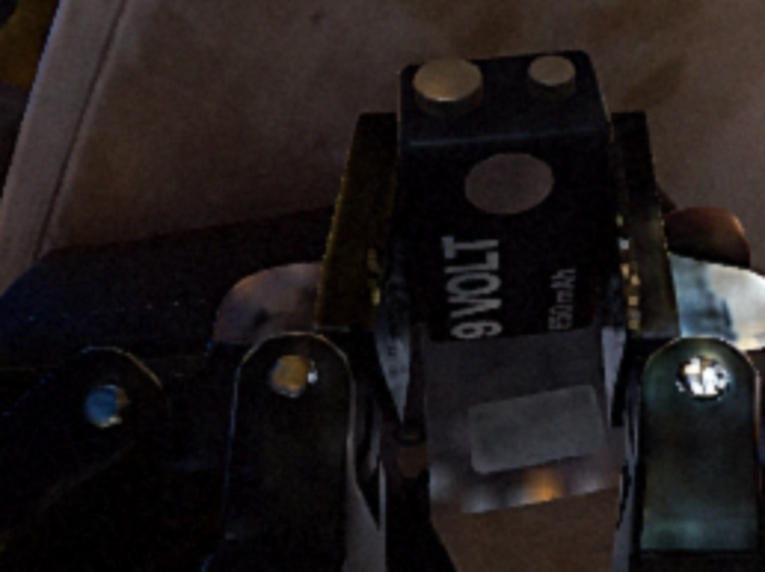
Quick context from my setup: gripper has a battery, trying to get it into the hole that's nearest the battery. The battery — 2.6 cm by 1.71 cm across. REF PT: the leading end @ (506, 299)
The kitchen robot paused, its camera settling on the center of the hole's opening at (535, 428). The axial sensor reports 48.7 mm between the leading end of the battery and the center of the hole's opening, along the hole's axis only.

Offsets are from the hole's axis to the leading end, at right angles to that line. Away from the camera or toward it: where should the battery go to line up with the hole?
Away from it
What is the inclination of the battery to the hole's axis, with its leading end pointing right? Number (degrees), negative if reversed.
-7
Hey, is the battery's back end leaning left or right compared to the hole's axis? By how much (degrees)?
7° right
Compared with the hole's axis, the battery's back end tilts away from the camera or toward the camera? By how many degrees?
9° toward
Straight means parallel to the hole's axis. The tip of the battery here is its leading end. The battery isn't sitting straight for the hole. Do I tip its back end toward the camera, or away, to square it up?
Away
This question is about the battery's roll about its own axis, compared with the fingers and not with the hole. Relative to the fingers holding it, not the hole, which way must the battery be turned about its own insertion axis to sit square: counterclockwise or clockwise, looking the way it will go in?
Clockwise
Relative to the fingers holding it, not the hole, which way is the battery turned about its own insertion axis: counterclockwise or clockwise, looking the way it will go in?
Counterclockwise
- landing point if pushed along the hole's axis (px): (545, 452)
